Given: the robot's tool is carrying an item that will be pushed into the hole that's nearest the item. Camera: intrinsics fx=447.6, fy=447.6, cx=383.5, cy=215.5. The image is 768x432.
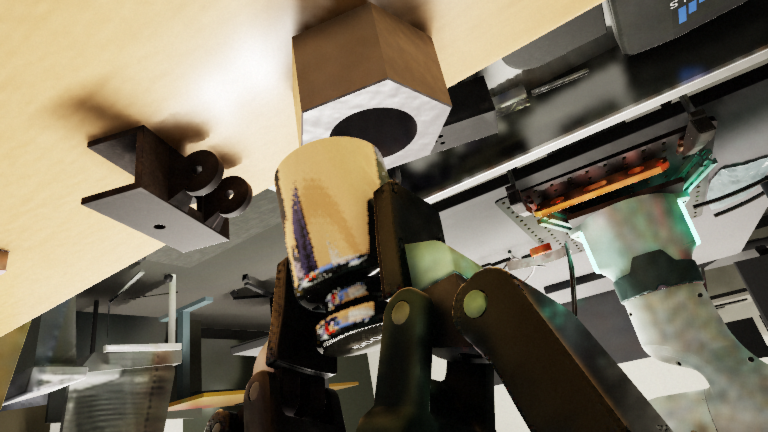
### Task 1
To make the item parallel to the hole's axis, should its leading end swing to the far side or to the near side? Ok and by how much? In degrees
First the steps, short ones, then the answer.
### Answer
If it were straight, the item would be seen about 59° from end-on
It's seen about 55° from end-on
Its tail end leans 59 - 55 = 4° to the near side, so its leading end points to the far side
=> near side, 4°
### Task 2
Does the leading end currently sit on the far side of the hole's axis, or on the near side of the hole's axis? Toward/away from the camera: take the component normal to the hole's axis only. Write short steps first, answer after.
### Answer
Leading end at (329, 171), hole at (373, 136)
Gap along the axis ≈ 30.0 mm
Pushed straight in, it lands at (319, 102)
Its miss has a component of 42.4 px to the near side
Scale that way ≈ 1.52 px/mm
Offset = 42.4 / 1.52 = 27.9 mm
=> near side
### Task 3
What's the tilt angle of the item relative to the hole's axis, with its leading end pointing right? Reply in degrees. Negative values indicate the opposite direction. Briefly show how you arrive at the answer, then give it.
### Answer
Leading end at (329, 171)
50 mm back along its center line: (364, 307)
If it were straight, that would be at (351, 314)
The difference has a component of 14.9 px right
At about 3.39 px/mm, that's 14.9 / 3.39 = 4.4 mm
Its tail end leans asin(4.4 / 50) = 5° that way, so its leading end points left
=> -5
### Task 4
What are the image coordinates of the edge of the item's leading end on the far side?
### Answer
(337, 199)
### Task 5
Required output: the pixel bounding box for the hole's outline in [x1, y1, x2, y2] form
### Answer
[328, 107, 417, 160]
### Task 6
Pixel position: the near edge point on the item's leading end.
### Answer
(319, 136)
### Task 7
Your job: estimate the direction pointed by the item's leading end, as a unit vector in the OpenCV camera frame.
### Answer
[-0.26, -0.84, 0.47]
